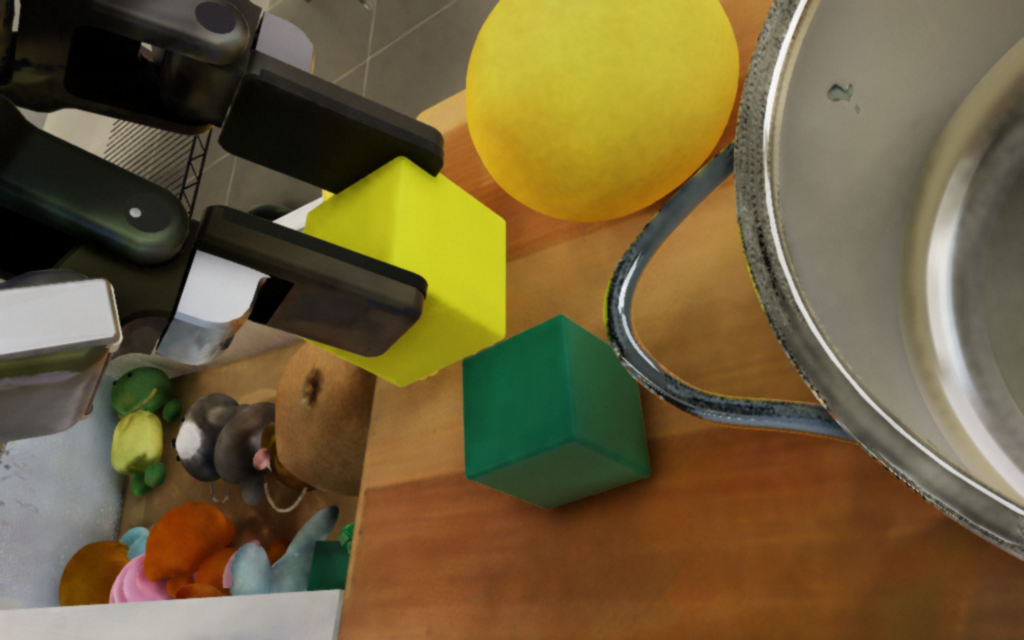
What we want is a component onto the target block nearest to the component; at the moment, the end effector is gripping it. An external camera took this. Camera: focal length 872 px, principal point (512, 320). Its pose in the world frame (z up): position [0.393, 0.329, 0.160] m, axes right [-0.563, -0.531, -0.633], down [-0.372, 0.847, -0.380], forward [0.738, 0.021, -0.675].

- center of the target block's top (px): (512, 395)
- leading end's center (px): (455, 304)
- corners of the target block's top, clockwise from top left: (459, 358), (562, 310), (575, 438), (462, 480)
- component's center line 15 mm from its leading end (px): (400, 272)
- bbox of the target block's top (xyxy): [459, 310, 575, 480]
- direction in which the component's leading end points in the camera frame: [0.66, 0.41, 0.62]
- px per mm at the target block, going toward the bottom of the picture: 4.7
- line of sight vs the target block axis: 45.2 degrees
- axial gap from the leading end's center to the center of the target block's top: 1.82 cm
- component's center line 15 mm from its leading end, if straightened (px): (402, 274)

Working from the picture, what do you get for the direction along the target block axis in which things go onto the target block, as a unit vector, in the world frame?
[0.00, 0.00, -1.00]

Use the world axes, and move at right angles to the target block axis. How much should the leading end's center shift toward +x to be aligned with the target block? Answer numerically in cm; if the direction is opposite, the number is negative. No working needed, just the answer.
-0.98

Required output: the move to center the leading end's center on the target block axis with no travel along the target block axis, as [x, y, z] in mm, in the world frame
[-9.8, 10.0, 0.0]

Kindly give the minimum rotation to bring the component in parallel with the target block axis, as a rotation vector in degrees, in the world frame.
[-1, -4, 0]

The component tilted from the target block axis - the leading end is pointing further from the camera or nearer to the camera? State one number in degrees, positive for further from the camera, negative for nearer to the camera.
-3.8

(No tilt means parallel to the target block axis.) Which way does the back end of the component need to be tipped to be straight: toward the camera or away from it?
The back end needs to be tipped toward the camera.

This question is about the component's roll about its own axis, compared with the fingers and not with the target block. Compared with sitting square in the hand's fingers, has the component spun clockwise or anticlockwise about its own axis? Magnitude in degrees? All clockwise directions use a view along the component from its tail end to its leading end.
5.0 degrees anticlockwise

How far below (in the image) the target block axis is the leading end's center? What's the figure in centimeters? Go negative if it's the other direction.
-1.08

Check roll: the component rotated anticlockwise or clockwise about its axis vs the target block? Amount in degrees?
1.2 degrees clockwise

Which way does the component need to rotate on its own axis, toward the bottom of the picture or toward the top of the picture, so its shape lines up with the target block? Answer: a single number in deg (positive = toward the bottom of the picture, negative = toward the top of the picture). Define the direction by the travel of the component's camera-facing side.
-1.2

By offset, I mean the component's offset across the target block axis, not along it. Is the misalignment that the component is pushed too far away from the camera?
Yes

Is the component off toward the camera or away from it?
away
